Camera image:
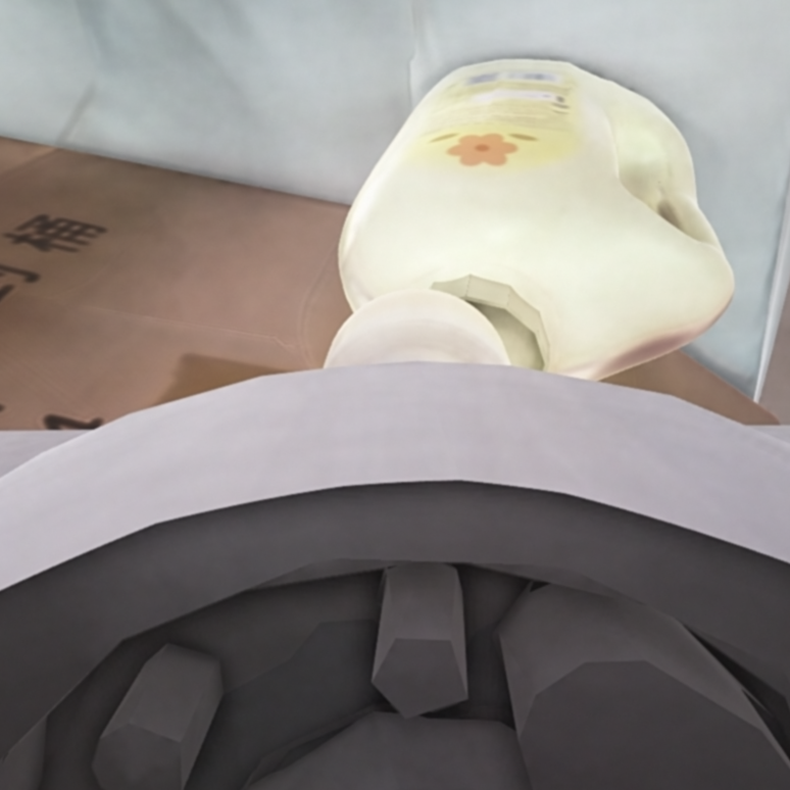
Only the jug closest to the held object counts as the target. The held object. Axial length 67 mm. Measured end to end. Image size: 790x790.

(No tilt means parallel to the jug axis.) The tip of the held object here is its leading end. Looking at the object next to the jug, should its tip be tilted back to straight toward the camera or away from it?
Its tip should be tilted back toward the camera.
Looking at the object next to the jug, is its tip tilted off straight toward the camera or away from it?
Its tip is tilted off away from the camera.
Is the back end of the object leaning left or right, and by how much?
Right, 6°
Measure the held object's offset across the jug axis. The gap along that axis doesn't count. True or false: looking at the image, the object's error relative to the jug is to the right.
False
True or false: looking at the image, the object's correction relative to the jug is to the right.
True
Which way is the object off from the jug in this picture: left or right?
left
